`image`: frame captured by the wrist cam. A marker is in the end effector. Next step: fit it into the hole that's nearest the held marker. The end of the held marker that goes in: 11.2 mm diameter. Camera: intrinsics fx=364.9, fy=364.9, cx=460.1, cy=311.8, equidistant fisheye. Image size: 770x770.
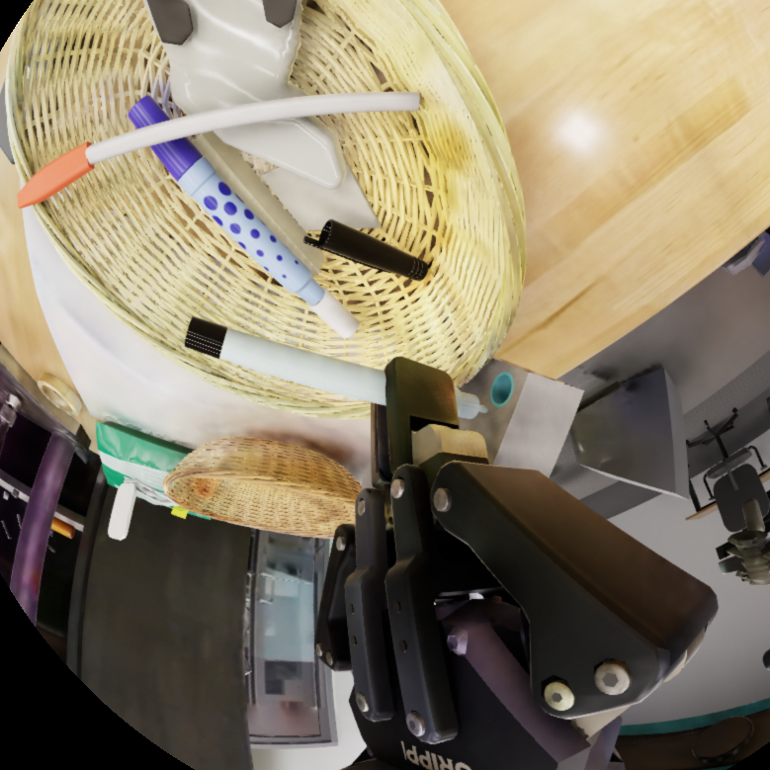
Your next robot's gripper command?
Swing the marker's rear end 2.1° up in the image and 7.0° away from the camera, pivoting on its leading end. Move the marker 9 mm up in the image. Then slide it straight in.
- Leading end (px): (487, 409)
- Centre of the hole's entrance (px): (501, 389)
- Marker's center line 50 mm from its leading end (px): (370, 384)
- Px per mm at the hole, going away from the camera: 1.5
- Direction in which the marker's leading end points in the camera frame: [0.78, 0.31, 0.55]
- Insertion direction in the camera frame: [0.83, 0.34, 0.44]
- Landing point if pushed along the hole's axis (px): (496, 412)
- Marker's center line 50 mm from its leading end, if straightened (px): (366, 376)
